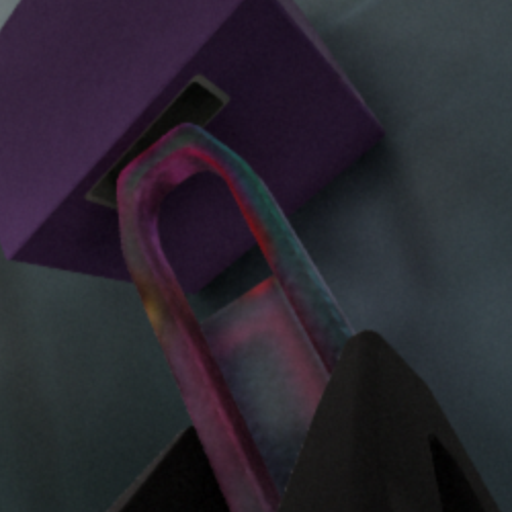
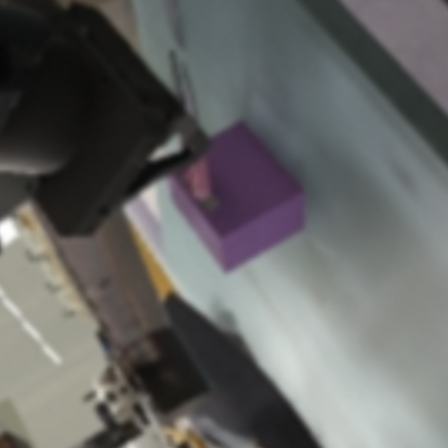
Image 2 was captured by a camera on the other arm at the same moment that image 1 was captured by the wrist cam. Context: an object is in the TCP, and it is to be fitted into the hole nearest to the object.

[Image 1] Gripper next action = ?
Roll the object 10.9° counterclockwise, as seen from its rear end. Then push it straight in.
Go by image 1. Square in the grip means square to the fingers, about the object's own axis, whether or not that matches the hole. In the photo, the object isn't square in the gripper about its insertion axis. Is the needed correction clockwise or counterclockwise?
Counterclockwise
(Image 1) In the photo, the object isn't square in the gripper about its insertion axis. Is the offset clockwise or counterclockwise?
Clockwise
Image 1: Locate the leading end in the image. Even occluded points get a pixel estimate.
[160, 154]
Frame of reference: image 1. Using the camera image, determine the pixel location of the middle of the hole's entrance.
[155, 149]
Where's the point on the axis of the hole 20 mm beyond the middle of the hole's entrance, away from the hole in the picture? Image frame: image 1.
[200, 239]
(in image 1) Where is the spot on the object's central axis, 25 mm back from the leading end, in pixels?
[218, 269]
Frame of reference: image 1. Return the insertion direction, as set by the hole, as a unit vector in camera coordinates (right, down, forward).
[-0.44, -0.85, 0.29]
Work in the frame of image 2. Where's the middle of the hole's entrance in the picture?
[199, 190]
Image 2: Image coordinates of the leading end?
[199, 188]
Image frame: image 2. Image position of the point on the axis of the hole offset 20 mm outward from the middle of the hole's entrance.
[195, 170]
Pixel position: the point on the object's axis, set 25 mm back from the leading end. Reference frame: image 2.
[194, 162]
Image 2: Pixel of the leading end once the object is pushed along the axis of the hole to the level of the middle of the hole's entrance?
[199, 189]
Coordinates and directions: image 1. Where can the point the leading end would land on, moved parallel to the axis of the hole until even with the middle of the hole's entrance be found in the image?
[157, 149]
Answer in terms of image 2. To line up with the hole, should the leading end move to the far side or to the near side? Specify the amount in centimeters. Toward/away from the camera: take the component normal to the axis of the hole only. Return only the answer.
0.0 cm
